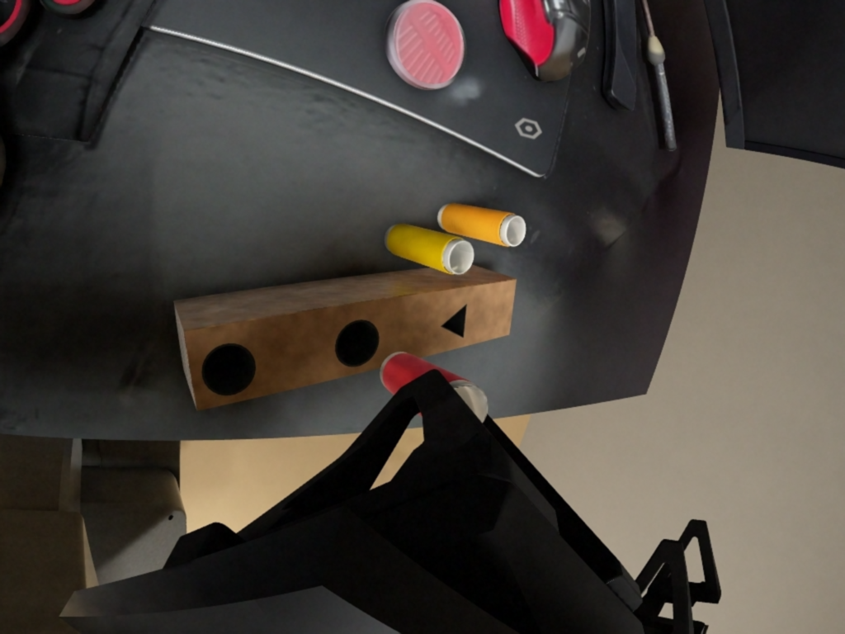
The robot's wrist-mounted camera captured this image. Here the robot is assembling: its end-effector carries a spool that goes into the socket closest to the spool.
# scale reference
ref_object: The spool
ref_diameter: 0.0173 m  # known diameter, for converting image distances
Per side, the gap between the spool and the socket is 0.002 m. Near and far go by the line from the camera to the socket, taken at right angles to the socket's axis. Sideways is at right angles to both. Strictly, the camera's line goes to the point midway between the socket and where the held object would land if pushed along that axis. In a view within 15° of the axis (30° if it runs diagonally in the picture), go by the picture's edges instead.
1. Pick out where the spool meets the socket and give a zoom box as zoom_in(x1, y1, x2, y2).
zoom_in(330, 290, 460, 420)
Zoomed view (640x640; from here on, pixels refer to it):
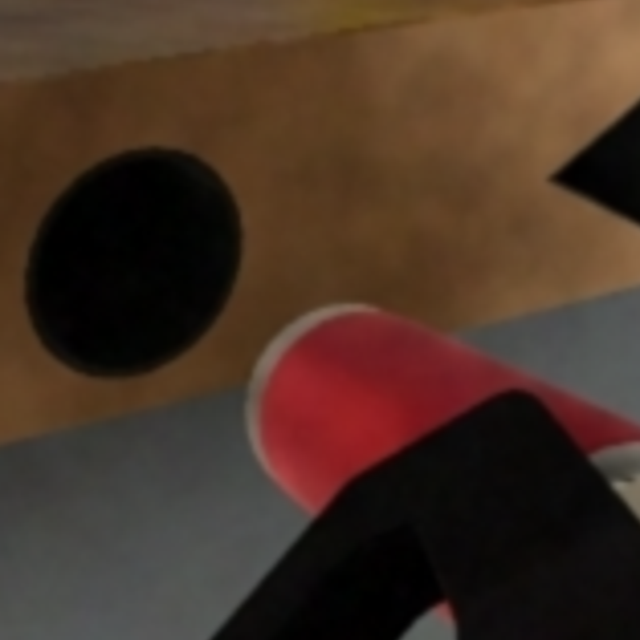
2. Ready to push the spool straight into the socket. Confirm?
Not yet. Tilt the spool's rear end 21° away from the camera, pivoting on its leading end. Then guide it straight in.
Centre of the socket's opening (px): [136, 265]
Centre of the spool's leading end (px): [343, 404]
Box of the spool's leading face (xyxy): [244, 304, 438, 501]
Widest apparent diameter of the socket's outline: 223 px
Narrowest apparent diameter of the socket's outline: 180 px
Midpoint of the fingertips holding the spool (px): [551, 533]
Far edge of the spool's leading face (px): [419, 457]
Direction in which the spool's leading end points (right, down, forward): [-0.37, -0.08, 0.93]
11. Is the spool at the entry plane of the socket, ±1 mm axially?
No
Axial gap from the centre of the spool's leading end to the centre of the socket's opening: 35 mm
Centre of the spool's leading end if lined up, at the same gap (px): [338, 409]
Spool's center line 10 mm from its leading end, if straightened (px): [413, 453]
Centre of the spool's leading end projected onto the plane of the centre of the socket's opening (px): [140, 260]
